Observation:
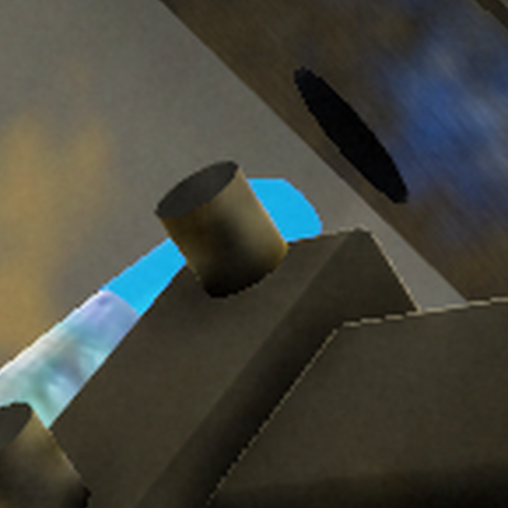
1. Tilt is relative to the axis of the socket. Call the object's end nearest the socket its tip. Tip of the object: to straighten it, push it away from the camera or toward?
Toward

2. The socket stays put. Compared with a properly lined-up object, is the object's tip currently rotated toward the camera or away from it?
The tip is rotated 8° away from the camera.

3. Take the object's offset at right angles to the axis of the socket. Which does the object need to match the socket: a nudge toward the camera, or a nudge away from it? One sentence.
It needs a nudge away from the camera.

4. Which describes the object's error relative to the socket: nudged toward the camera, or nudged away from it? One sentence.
It's nudged toward the camera.

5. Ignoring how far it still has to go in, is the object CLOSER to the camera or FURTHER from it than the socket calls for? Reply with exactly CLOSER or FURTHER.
CLOSER

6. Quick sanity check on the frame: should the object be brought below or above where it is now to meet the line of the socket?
Above

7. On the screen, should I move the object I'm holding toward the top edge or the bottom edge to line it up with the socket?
top
